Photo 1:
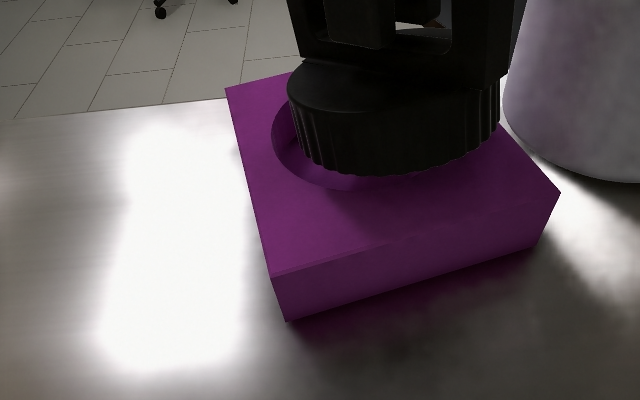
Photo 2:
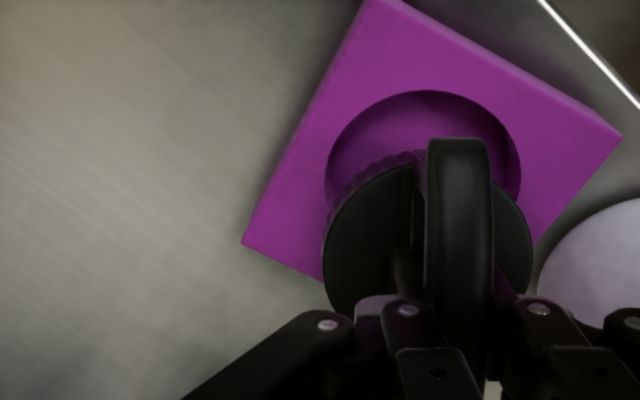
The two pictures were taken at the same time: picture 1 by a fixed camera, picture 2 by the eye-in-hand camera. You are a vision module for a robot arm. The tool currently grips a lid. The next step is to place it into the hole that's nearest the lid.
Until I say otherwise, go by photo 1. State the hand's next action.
Swing the lid's rear end 7° right and 12° toward the camera, pivoting on its leading end. Move the lid 13 mm left and 13 mm away from the camera. Then guide it straight in.
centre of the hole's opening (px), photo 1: (358, 124)
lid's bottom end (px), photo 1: (394, 121)
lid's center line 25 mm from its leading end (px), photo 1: (386, 52)
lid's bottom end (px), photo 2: (418, 245)
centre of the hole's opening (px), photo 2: (420, 184)
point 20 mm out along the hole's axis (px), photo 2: (425, 211)
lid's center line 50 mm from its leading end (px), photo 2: (446, 303)
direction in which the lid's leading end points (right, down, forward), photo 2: [0.01, -0.24, 0.97]
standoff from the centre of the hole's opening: 12 mm
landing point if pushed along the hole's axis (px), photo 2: (415, 229)
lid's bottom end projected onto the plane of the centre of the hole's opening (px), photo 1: (393, 145)
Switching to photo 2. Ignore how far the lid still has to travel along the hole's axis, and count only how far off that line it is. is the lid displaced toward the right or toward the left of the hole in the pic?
toward the left
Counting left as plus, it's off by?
4 mm
